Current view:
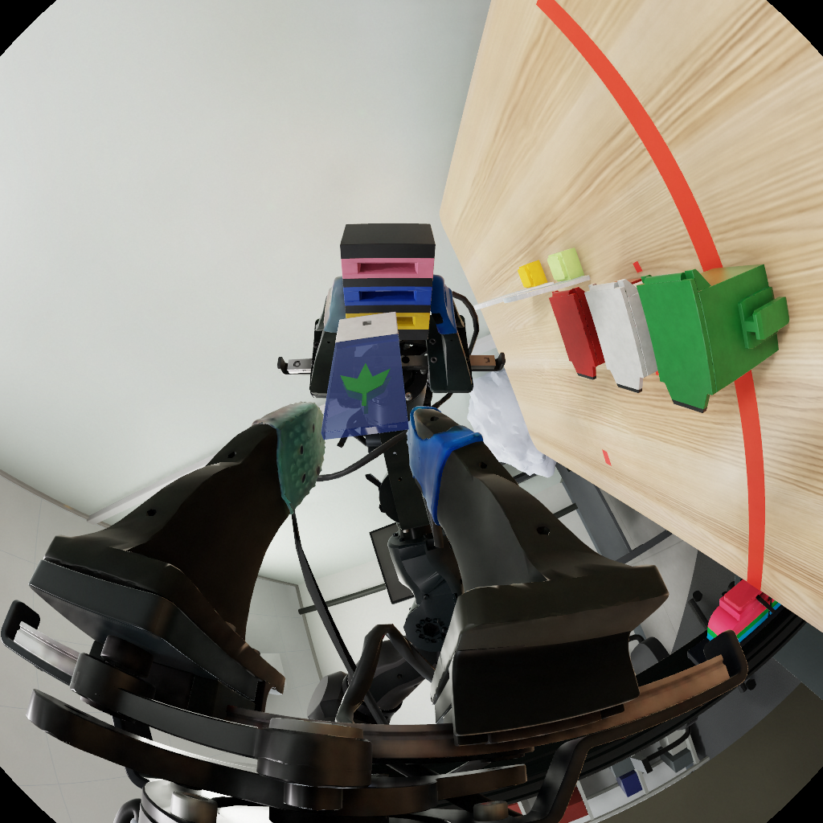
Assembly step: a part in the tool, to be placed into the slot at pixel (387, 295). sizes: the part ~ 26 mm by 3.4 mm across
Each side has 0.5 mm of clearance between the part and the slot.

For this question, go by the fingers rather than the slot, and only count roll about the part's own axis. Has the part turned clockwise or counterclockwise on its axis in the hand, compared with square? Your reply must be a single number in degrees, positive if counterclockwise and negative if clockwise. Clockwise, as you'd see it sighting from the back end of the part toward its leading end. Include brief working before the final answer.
Across its leading end, its midline runs from [340, 322] to [396, 314]
Square in the fingers, that would run from [339, 319] to [396, 317]
So it's rolled about 7° counterclockwise
Final answer: +7

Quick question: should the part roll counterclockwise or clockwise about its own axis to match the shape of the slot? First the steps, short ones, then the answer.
Across its leading end, its midline runs from [340, 322] to [396, 314]
Matched to the slot, that would run from [339, 319] to [396, 317]
So it's rolled about 7° counterclockwise
Final answer: clockwise

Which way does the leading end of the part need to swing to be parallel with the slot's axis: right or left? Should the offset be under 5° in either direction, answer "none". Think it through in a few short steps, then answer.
Leading end at [367, 318]
50 mm back along its center line: [365, 380]
If it were straight, that would be at [362, 399]
The difference has a component of 3.5 px right
At about 2.82 px/mm, that's 3.5 / 2.82 = 1.2 mm
Its back end leans asin(1.2 / 50) = 1° that way, so its leading end points left
Final answer: none

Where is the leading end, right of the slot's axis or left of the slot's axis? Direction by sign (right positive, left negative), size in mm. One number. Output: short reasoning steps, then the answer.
Leading end at [367, 318], slot at [387, 295]
Gap along the axis ≈ 20.6 mm
Pushed straight in, it lands at [369, 294]
Its miss has a component of 17.9 px left
Scale that way ≈ 2.0 px/mm
Offset = 17.9 / 2.0 = 9.0 mm
Final answer: -9.0

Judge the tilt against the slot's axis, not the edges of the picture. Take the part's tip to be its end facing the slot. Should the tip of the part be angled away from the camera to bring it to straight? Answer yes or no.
no

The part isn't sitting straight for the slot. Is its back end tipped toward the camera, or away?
Toward

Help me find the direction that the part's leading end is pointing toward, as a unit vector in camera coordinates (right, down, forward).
[-0.08, -0.64, 0.77]

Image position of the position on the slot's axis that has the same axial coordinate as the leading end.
[387, 319]

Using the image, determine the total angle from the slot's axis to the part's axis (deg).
10°

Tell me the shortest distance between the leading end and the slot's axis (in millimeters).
9.0 mm
